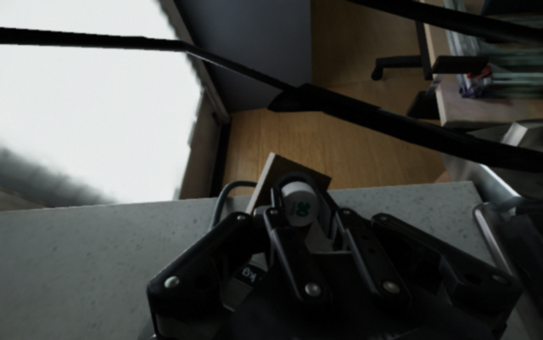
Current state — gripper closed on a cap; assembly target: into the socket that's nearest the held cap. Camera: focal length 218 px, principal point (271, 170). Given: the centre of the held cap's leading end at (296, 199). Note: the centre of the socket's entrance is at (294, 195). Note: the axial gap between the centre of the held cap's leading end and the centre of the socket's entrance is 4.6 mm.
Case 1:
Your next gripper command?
Tilt the cap's tail end 8 degrees right and 10 degrees up in the image, pivoting on its leading end. Shift the cap 1.9 mm up in the image. Then push it straight in.
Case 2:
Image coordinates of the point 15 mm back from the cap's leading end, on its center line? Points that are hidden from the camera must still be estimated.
(299, 208)
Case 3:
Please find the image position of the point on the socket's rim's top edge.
(294, 175)
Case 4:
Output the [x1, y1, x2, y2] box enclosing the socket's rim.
[274, 175, 313, 214]
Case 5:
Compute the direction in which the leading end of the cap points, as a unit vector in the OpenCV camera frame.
[-0.04, -0.32, 0.95]
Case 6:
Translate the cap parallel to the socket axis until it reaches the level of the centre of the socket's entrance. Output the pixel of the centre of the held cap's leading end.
(294, 197)
